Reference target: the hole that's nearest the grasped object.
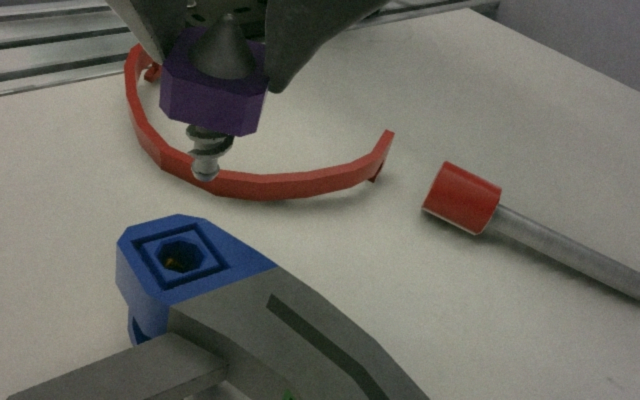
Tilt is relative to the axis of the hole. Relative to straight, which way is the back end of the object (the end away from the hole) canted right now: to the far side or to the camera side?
Camera side
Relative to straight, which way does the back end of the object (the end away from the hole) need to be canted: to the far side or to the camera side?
Far side
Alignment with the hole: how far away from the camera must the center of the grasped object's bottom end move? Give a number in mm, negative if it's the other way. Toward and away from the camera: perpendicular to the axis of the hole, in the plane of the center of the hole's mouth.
-2.2
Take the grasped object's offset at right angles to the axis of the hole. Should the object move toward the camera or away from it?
toward
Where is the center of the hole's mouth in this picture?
(181, 254)
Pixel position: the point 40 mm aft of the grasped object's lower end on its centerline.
(226, 34)
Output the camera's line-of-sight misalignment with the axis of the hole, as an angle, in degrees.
45 degrees
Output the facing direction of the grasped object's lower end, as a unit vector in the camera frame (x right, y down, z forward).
[-0.25, 0.68, 0.69]
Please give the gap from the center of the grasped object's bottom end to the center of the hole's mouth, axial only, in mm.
26.1 mm
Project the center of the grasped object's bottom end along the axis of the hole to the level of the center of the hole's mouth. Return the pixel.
(193, 249)
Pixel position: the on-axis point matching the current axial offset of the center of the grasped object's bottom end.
(190, 178)
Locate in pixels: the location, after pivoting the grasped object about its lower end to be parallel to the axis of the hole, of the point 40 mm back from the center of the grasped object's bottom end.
(226, 22)
